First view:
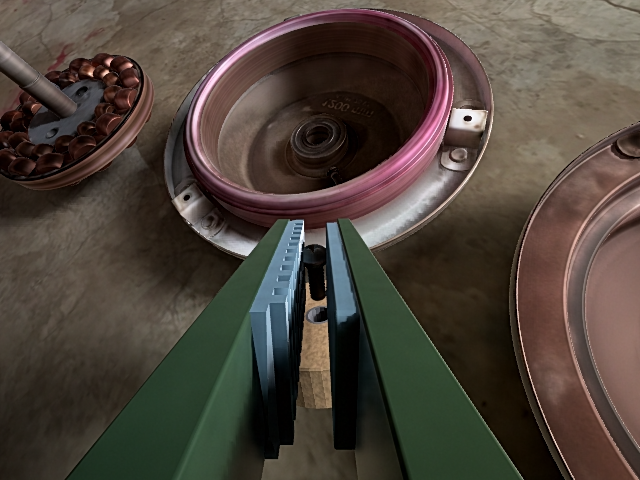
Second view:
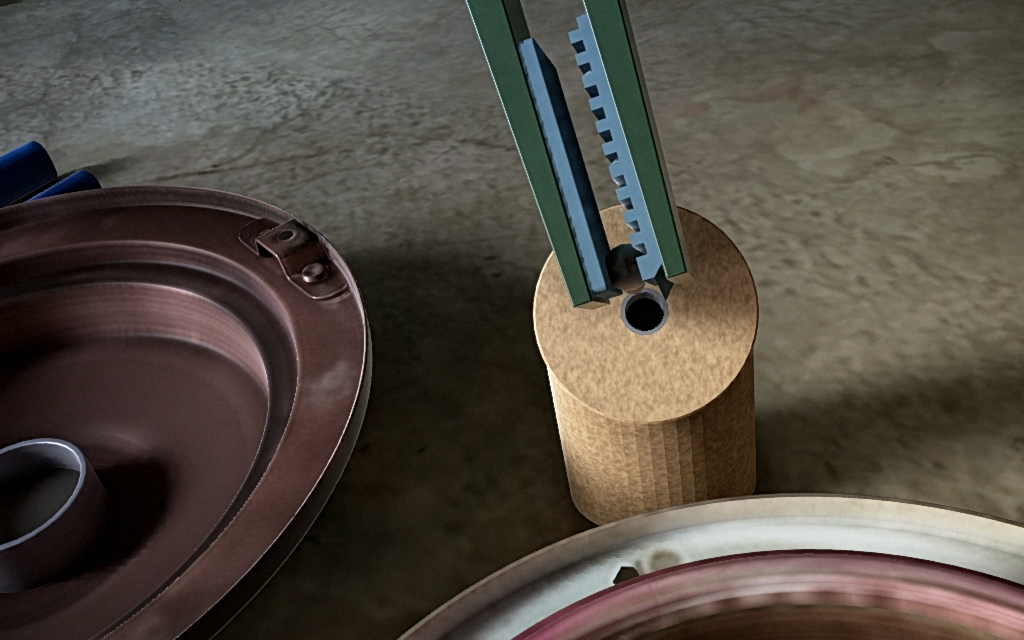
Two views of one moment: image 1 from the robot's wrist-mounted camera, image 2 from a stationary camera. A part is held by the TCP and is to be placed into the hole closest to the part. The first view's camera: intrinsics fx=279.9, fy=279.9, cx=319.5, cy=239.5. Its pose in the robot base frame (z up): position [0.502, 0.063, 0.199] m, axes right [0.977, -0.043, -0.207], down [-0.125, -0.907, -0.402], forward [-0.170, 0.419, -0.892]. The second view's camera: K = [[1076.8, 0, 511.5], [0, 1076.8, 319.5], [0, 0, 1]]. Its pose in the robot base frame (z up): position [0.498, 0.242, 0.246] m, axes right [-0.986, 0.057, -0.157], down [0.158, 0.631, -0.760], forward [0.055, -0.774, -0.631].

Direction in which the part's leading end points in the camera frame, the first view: [0.09, 0.90, 0.44]
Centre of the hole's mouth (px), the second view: [644, 311]
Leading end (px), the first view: [318, 296]
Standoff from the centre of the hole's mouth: 10 mm
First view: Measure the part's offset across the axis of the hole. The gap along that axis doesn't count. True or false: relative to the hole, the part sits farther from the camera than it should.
False
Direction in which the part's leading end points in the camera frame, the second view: [0.18, 0.17, 0.97]
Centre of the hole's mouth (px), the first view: [319, 314]
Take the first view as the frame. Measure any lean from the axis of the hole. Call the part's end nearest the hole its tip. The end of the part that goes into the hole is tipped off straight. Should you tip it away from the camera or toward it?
toward
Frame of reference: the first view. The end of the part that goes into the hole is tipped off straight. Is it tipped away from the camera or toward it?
away
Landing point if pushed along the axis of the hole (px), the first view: [322, 323]
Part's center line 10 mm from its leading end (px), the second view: [629, 271]
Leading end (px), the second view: [633, 282]
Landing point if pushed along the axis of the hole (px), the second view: [634, 289]
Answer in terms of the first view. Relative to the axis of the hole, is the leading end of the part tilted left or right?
Left
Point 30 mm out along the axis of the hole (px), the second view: [642, 291]
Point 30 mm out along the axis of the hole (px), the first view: [306, 226]
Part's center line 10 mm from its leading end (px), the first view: [315, 267]
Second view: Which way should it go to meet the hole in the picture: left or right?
Right
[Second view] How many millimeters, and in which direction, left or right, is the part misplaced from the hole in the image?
2 mm, left
